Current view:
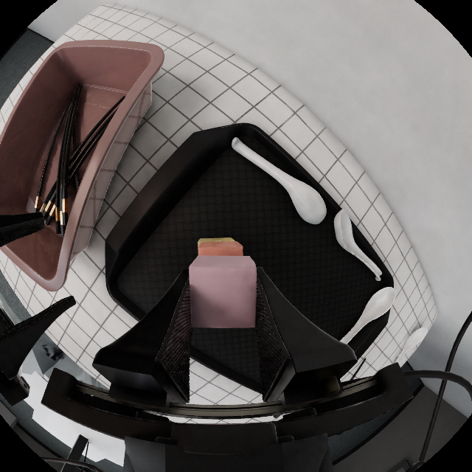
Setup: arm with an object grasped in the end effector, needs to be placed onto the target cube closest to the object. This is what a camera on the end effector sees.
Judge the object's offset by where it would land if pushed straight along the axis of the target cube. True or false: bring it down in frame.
False
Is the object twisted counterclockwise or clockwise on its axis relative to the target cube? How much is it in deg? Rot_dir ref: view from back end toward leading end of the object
2° clockwise
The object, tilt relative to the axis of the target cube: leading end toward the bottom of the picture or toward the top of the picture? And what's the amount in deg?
1° down
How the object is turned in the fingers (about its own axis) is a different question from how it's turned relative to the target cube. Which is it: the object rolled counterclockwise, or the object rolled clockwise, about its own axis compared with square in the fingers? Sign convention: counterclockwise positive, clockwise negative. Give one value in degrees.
-1
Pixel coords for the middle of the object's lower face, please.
[223, 280]
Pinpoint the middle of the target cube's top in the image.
[221, 268]
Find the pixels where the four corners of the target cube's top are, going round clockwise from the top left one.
[197, 246], [243, 245], [243, 288], [200, 290]
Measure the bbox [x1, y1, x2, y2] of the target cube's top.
[197, 245, 243, 290]
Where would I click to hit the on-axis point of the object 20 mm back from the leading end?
[223, 290]
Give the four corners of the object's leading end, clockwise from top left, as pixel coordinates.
[197, 255], [250, 255], [248, 304], [198, 303]
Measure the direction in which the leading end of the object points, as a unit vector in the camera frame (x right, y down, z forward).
[-0.05, -0.07, 1.00]
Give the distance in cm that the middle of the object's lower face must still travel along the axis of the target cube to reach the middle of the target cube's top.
Can't tell exactly from nearly end-on: probably 2.00 to 3.70 cm. A look from the side would settle it.
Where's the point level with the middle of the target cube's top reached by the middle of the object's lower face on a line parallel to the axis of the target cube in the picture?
[222, 272]
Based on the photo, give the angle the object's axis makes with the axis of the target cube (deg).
4
